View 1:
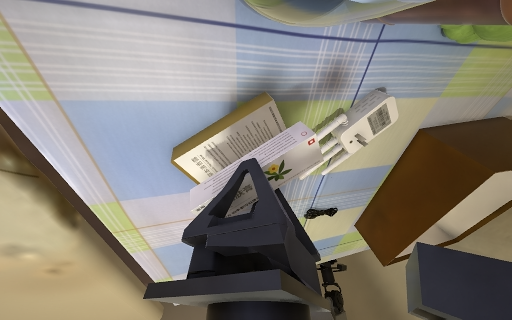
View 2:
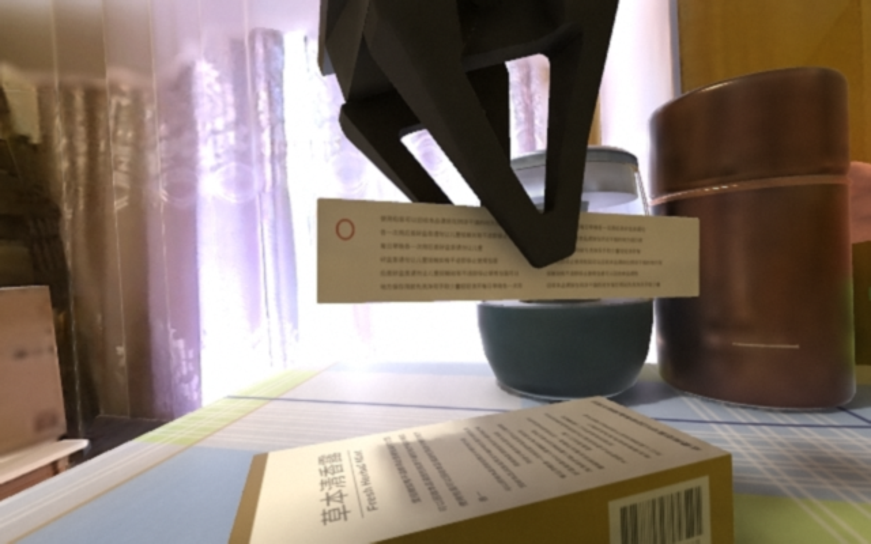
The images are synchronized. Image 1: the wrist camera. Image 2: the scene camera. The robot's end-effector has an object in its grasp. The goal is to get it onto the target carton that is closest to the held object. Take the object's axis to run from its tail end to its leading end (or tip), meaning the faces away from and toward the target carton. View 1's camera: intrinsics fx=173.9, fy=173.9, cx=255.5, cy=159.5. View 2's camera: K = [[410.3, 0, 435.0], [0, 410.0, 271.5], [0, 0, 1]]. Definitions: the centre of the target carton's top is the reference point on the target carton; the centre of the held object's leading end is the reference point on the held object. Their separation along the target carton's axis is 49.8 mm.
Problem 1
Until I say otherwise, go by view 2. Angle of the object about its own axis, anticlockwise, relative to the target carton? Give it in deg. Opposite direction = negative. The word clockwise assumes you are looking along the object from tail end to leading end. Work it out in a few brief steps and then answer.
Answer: Across its leading end, its midline runs from (315, 299) to (657, 293)
Matched to the target carton, that would run from (315, 299) to (657, 293)
So it's rolled about 0°
=> 0
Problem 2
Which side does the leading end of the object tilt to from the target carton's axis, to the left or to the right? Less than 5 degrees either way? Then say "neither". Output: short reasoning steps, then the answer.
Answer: Leading end at (509, 296)
10 mm back along its center line: (509, 266)
If it were straight, that would be at (508, 267)
The difference has a component of 1.4 px to the right
At about 3.0 px/mm, that's 1.4 / 3.0 = 0.5 mm
Its tail end leans asin(0.5 / 10) = 3° that way, so its leading end points to the left
=> neither
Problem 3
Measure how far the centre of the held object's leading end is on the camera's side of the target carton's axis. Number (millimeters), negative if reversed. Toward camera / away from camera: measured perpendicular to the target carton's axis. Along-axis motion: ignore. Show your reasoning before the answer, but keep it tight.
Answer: View 2: leading end at (509, 296), target carton at (479, 453)
View 1: leading end at (252, 167), target carton at (233, 149)
Let g be the gap along the axis, d the offset away from view 2's camera, and s the offset to the right in view 2
s ≈ 12.3 mm
In view 2 it looks 48.6 mm out along the axis: 0.9 g + 0.43 d - 0.02 s = 48.6
In view 1 it looks 22.6 mm out along the axis: 0.58 g - 0.81 d + 0.09 s = 22.6
Solving: g = 49.9 mm, d = 9.2 mm
=> -9.2
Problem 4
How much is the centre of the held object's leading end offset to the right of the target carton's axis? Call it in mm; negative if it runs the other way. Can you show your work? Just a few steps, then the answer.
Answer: Leading end at (509, 296), target carton at (479, 453)
Gap along the axis ≈ 49.8 mm
Pushed straight on, it lands at (515, 441)
Its miss has a component of 37.2 px to the right
Scale that way ≈ 3.04 px/mm
Offset = 37.2 / 3.04 = 12.2 mm
=> 12.2
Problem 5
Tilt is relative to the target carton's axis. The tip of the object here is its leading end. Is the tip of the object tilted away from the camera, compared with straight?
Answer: No
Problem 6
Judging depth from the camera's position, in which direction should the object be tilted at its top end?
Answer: Toward the camera's position
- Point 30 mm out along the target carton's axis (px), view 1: (237, 164)
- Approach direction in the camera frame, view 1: [-0.26, -0.60, 0.76]
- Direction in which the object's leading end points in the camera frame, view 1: [-0.30, -0.57, 0.77]
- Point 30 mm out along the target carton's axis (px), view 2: (474, 361)
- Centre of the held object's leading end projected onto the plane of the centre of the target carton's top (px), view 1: (242, 141)
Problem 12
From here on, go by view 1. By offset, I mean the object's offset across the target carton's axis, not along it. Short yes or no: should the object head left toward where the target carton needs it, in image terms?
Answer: Yes
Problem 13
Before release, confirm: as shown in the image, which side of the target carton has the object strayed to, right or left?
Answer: Right
